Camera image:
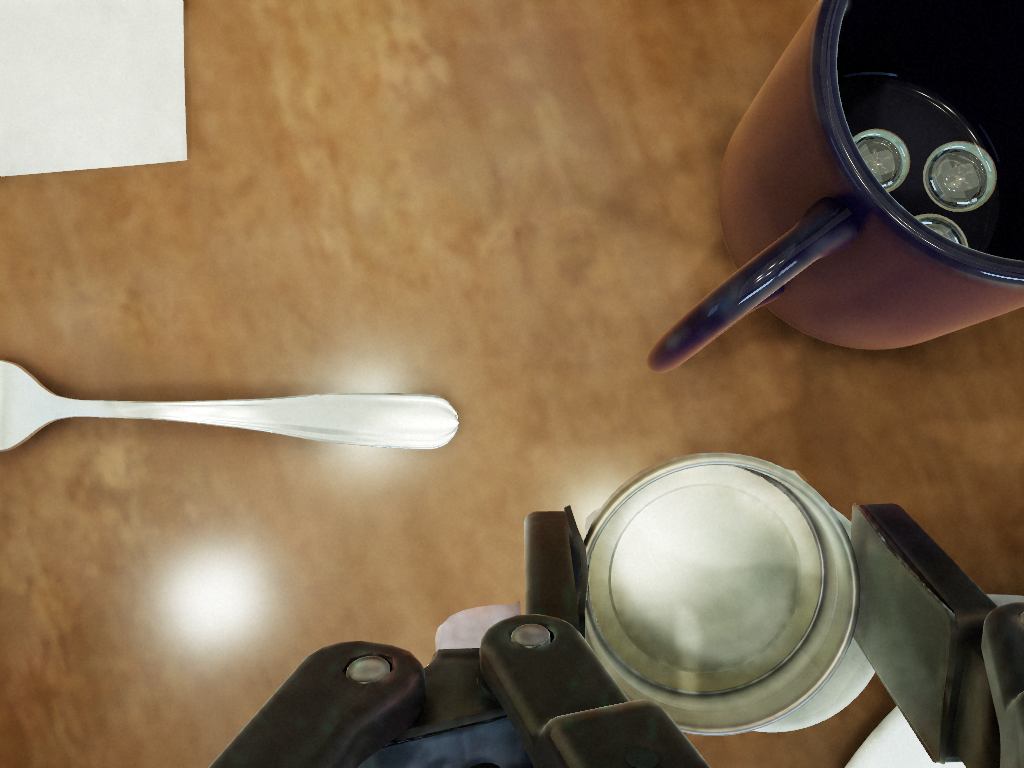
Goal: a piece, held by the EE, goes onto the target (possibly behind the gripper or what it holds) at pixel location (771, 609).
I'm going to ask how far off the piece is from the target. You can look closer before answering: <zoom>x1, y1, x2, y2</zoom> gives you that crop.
<zoom>350, 178, 940, 768</zoom>
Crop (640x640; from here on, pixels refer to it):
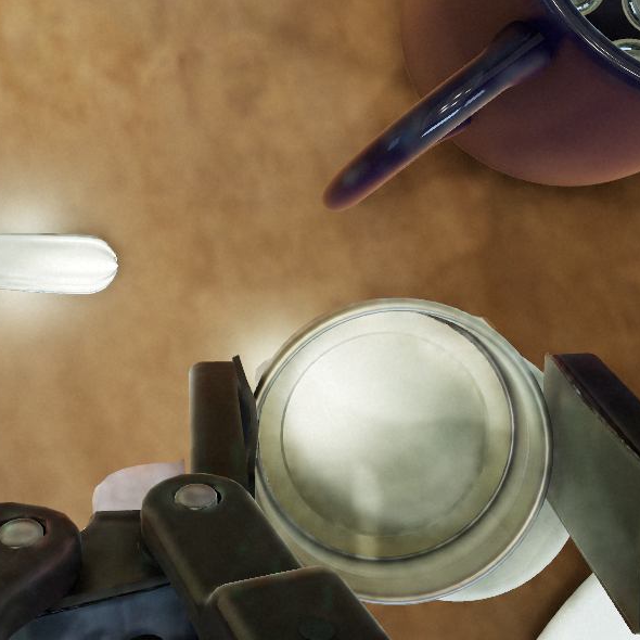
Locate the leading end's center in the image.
(383, 432)
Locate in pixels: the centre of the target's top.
(457, 468)
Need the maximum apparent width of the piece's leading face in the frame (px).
273
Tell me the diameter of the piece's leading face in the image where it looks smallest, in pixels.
263
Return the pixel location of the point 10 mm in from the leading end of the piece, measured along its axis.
(396, 452)
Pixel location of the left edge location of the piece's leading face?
(246, 432)
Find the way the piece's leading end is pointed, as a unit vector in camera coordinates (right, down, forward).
[-0.01, -0.10, 0.99]
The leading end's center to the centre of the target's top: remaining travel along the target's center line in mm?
Can't tell exactly when looking along the axis: probably 0 to 20 mm. A side view would settle it.
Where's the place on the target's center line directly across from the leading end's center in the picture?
(466, 472)
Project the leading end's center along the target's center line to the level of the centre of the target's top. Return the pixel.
(376, 429)
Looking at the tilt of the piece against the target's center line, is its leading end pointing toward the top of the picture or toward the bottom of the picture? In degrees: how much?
11° up
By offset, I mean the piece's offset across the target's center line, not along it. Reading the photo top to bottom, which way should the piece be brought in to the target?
Toward the bottom
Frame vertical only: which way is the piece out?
Toward the top
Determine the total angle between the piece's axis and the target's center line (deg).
11
